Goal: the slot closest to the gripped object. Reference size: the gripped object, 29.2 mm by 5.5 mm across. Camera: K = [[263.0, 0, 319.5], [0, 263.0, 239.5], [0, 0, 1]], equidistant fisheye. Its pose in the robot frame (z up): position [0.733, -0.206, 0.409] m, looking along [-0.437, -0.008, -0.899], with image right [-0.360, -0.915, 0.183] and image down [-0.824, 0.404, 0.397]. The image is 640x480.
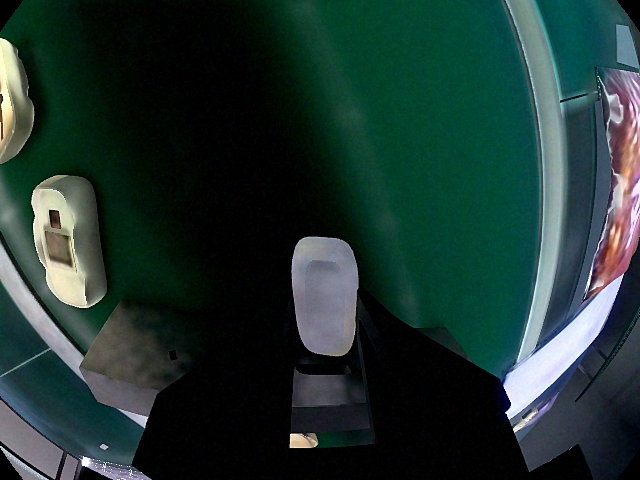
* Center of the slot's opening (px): (323,369)
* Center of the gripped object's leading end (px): (326,352)
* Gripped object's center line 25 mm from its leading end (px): (325,322)
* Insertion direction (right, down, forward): [-0.23, 0.91, 0.35]
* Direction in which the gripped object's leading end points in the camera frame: [0.03, 0.87, 0.49]
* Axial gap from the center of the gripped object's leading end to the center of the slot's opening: 7.6 mm
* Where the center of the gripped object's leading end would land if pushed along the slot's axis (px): (322,361)
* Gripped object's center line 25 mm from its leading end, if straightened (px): (338,318)

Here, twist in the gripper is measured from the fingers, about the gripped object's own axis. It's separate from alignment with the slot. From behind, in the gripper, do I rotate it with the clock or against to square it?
against

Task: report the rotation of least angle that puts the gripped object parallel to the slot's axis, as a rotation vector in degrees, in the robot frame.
[3, 4, -16]

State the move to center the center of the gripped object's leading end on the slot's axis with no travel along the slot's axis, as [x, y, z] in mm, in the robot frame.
[0.3, 0.4, 5.9]

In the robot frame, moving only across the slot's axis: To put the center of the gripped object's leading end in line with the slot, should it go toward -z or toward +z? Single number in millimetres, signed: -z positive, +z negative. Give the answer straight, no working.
-5.9

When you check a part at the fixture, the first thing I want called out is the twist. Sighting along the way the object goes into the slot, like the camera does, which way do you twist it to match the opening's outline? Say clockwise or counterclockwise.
counterclockwise

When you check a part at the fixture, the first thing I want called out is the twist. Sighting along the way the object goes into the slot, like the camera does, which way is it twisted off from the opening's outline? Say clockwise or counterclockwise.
clockwise

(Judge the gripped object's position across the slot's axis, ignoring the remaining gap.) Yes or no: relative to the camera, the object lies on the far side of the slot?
Yes

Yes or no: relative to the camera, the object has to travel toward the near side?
Yes

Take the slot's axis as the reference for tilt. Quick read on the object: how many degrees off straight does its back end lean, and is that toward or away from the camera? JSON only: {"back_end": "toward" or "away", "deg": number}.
{"back_end": "toward", "deg": 12}
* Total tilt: 17°
